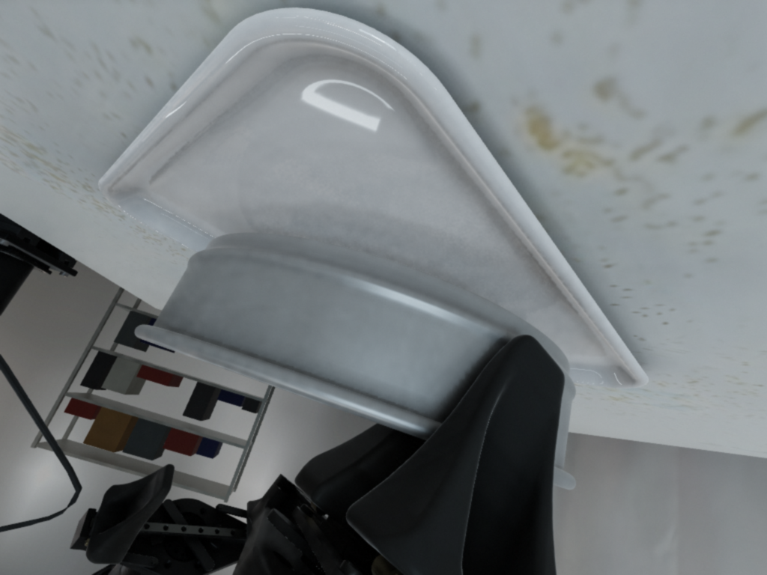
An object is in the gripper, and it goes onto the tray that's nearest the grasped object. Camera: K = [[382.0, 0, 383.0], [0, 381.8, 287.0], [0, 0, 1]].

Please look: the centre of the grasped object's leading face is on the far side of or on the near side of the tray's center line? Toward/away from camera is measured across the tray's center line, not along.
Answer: far side

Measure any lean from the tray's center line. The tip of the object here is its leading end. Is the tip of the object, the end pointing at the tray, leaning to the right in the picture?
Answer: Yes

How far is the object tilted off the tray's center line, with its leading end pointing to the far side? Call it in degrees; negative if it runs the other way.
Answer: 0

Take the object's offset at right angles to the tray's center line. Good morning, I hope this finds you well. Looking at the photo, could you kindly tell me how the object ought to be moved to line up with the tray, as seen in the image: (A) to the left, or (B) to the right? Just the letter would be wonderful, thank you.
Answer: B

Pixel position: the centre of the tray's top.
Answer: [393, 303]

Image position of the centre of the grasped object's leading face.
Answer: [380, 325]

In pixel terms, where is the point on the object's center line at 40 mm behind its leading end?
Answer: [355, 396]

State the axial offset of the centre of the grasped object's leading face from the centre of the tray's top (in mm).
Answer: 11.0 mm

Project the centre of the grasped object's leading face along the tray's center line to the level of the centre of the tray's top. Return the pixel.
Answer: [385, 307]

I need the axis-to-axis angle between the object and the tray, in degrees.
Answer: 2°
